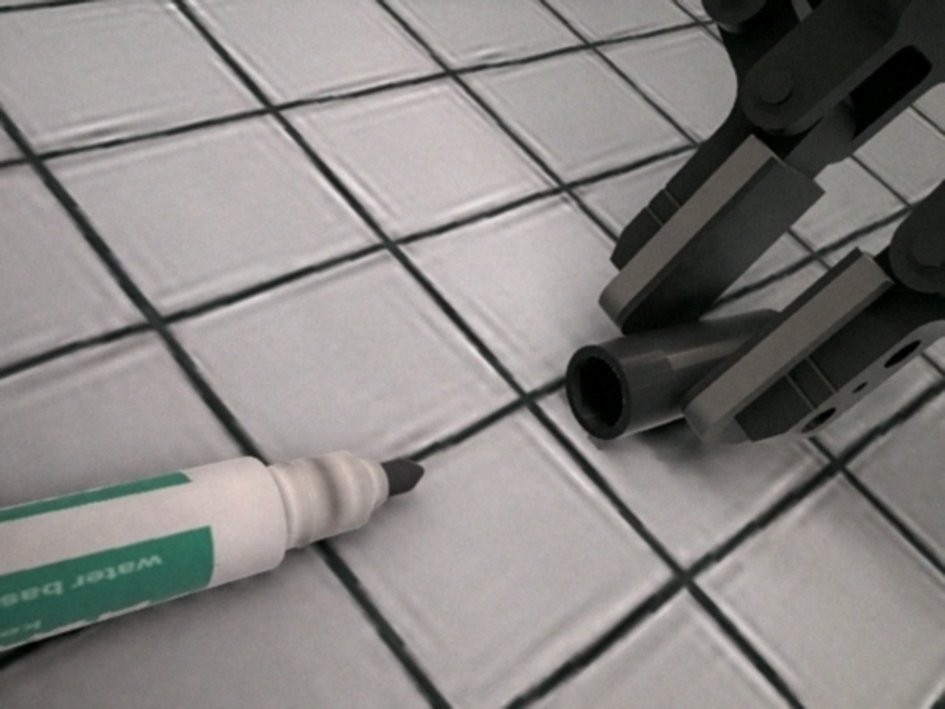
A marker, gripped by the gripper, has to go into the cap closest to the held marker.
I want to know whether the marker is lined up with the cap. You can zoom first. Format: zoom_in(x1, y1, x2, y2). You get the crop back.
zoom_in(260, 219, 750, 709)
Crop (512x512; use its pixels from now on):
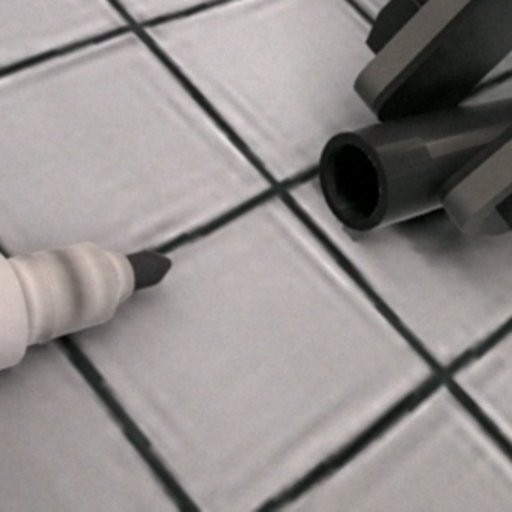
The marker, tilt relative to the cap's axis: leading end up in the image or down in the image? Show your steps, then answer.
Leading end at (170, 262)
20 mm back along its center line: (42, 295)
If it were straight, that would be at (40, 301)
The difference has a component of 4.7 px up in the image
At about 7.89 px/mm, that's 4.7 / 7.89 = 0.6 mm
Its back end leans asin(0.6 / 20) = 2° that way, so its leading end points down in the image
Final answer: down
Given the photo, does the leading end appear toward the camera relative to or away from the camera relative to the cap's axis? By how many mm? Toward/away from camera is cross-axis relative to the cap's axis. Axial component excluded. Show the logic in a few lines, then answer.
Leading end at (170, 262), cap at (351, 182)
Gap along the axis ≈ 34.2 mm
Pushed straight in, it lands at (352, 208)
Its miss has a component of 6.3 px away from the camera
Scale that way ≈ 4.22 px/mm
Offset = 6.3 / 4.22 = 1.5 mm
Final answer: 1.5 mm away
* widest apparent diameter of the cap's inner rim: 79 px
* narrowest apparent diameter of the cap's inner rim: 51 px
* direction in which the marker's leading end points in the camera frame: [0.78, -0.14, 0.61]
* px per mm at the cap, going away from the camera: 4.3
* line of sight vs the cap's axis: 49 deg
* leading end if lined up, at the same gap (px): (167, 233)
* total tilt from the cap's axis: 3 deg
